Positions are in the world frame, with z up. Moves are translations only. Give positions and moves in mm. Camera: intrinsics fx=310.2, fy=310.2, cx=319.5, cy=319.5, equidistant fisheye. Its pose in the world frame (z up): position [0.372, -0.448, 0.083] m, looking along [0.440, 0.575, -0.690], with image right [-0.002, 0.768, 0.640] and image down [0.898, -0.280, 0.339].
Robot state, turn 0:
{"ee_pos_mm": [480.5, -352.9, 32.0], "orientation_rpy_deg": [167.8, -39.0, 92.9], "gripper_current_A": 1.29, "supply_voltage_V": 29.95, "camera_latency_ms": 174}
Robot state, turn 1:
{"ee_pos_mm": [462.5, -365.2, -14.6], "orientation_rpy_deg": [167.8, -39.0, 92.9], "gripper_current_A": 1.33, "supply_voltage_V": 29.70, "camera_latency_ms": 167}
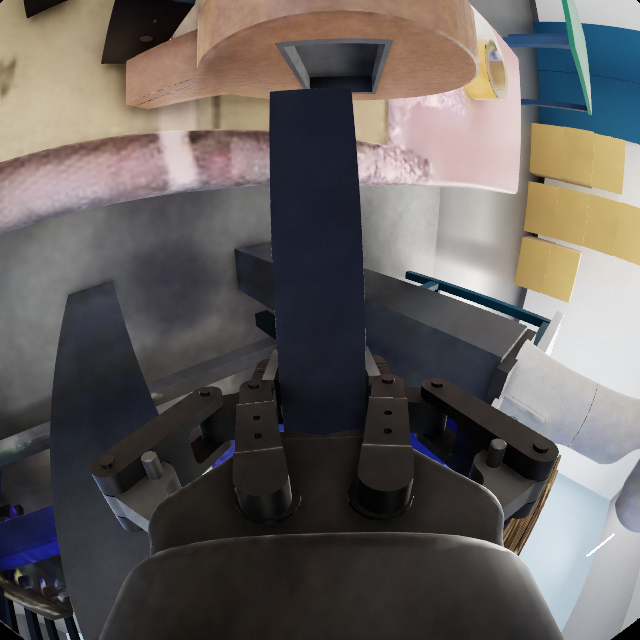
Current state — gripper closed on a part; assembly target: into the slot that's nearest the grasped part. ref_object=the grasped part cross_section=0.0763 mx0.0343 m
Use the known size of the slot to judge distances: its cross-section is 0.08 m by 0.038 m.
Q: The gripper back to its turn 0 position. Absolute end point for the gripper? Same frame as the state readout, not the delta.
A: [480.5, -352.9, 32.0]
